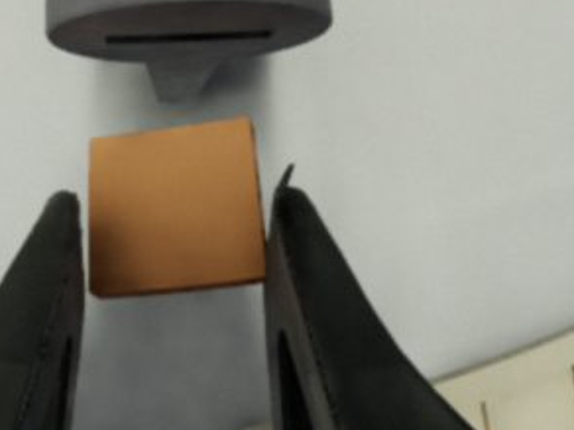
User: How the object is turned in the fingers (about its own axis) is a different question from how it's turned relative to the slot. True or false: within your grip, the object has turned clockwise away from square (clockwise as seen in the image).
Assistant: False
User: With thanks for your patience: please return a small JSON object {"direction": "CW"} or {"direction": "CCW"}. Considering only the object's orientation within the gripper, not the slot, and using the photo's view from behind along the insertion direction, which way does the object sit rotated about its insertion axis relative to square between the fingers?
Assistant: {"direction": "CCW"}
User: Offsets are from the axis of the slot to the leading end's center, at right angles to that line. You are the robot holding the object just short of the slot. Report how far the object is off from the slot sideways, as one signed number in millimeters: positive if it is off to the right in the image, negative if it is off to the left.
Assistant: -3.7 mm
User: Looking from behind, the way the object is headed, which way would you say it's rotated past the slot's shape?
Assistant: Counterclockwise.
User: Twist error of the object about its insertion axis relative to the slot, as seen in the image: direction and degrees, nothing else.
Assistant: counterclockwise 14°
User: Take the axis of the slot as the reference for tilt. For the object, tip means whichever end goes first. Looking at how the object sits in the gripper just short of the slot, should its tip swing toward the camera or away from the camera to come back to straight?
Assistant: Its tip should swing 20° toward the camera.
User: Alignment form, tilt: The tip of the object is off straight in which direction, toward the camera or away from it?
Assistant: The tip is off straight by 20° away from the camera.
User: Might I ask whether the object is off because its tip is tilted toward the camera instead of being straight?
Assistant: No
